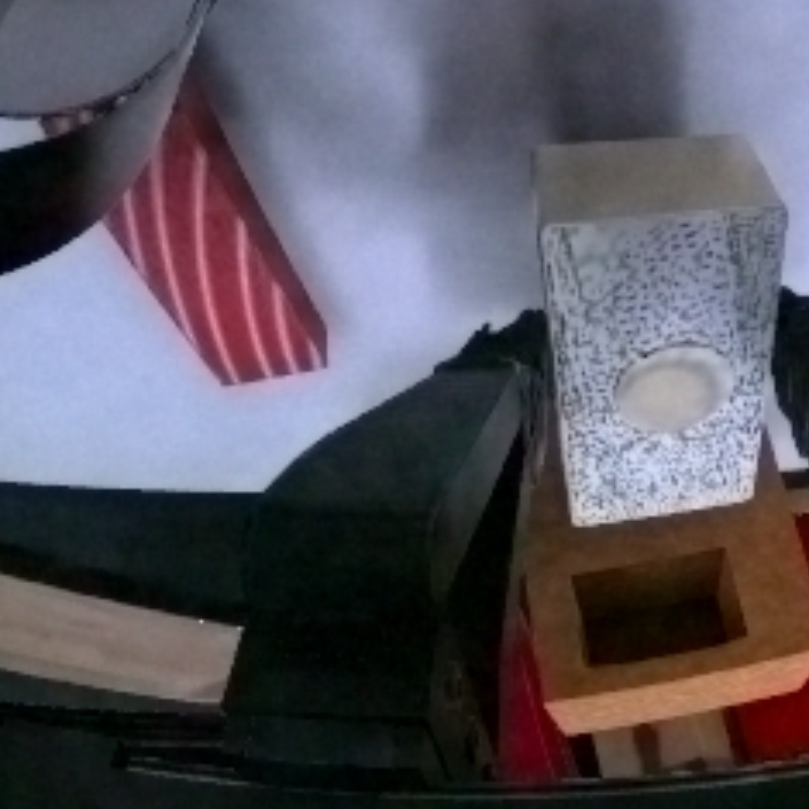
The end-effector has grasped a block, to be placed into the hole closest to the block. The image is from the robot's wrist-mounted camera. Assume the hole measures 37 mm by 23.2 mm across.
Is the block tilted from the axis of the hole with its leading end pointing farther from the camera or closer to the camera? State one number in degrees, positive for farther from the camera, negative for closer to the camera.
-11.9

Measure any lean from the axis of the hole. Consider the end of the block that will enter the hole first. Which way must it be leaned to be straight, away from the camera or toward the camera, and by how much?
Away from the camera, 11.9°

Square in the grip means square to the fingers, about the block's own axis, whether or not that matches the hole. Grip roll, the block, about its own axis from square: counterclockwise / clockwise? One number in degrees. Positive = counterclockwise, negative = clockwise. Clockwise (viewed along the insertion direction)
+5.6

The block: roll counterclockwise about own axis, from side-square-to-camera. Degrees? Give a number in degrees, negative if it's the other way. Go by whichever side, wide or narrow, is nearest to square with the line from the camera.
+10.5

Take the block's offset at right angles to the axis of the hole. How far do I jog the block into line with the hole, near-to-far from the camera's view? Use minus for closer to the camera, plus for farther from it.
-19.9 mm

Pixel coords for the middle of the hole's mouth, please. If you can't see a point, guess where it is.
(657,608)

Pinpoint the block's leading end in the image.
(653,473)

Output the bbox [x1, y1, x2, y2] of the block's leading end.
[560, 421, 752, 528]

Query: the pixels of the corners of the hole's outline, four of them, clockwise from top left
(568,575), (726,546), (749,639), (584,670)

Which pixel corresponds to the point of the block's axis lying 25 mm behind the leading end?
(653,390)

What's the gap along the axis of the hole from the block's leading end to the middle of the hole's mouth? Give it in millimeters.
Hard to tell at this size: probably 17 to 38 mm. A closer look would help.

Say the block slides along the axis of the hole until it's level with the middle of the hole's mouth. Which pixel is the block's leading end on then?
(654,528)

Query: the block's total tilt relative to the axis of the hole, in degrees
11.9
